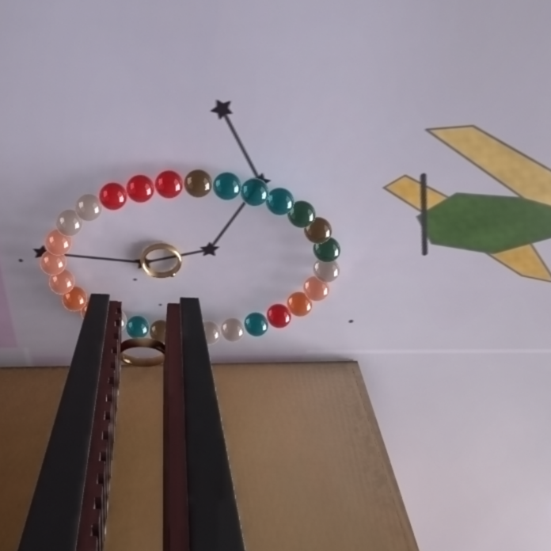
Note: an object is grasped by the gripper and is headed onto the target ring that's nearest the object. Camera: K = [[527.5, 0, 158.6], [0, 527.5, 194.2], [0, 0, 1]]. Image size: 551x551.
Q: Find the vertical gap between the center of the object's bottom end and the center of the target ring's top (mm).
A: 32.5 mm

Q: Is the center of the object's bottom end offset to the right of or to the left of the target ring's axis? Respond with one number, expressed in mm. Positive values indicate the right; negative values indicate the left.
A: -5.4

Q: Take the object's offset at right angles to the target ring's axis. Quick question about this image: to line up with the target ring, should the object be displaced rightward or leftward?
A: It should be displaced rightward.

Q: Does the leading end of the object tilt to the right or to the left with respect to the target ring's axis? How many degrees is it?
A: right, 1°

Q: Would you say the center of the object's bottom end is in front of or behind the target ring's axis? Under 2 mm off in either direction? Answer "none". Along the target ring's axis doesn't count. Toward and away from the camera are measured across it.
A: none

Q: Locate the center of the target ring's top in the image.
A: (162, 264)

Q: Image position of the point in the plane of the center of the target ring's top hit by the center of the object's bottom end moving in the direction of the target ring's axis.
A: (144, 263)

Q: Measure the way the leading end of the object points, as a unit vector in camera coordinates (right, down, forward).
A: [0.02, -0.75, 0.66]

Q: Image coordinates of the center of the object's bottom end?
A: (141, 348)

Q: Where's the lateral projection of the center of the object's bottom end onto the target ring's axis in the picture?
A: (162, 349)

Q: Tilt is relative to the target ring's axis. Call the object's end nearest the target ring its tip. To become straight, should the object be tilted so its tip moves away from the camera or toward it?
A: It should be tilted so its tip moves away from the camera.
